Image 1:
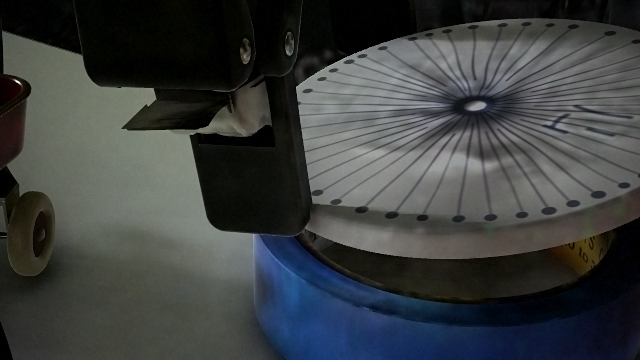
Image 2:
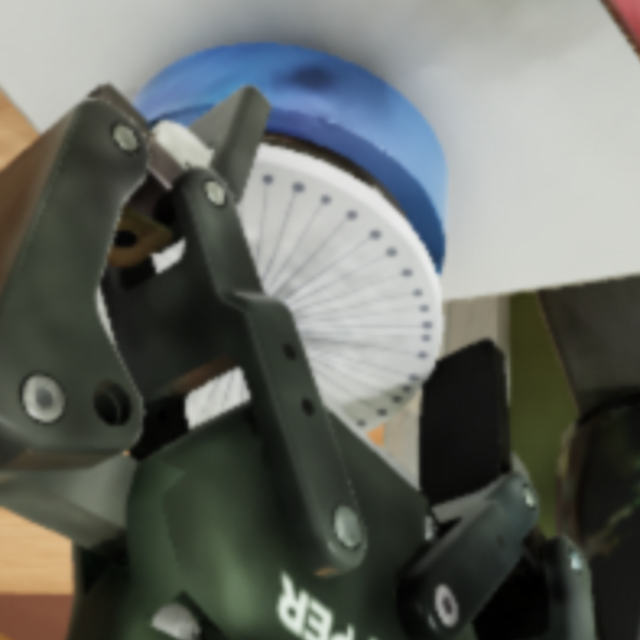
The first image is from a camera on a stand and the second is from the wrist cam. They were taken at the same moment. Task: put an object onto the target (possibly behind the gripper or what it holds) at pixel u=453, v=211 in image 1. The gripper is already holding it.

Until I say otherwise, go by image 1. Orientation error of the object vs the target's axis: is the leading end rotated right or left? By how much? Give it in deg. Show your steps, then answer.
Leading end at (483, 136)
10 mm back along its center line: (479, 97)
If it were straight, that would be at (487, 96)
The difference has a component of 8.1 px left
At about 4.46 px/mm, that's 8.1 / 4.46 = 1.8 mm
Its rear end leans asin(1.8 / 10) = 10° that way, so its leading end points right
Answer: 10 degrees right
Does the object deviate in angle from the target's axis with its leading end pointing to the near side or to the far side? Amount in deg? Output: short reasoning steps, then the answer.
Leading end at (483, 136)
10 mm back along its center line: (479, 97)
If it were straight, that would be at (487, 96)
The difference has a component of 1.1 px to the near side
At about 1.7 px/mm, that's 1.1 / 1.7 = 0.6 mm
Its rear end leans asin(0.6 / 10) = 3° that way, so its leading end points to the far side
Answer: 3 degrees to the far side
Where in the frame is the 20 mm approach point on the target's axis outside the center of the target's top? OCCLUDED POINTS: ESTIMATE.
(459, 135)
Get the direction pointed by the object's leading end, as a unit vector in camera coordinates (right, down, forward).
[0.17, 0.86, 0.48]
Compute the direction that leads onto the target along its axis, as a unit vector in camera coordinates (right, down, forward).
[-0.02, 0.89, 0.46]
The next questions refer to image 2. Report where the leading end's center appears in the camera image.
(242, 308)
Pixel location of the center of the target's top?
(266, 243)
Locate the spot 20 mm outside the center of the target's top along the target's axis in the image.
(252, 299)
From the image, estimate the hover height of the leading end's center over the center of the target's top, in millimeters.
19.7
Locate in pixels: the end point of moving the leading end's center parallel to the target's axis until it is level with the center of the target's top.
(257, 253)
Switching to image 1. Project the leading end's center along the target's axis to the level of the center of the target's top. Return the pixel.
(476, 211)
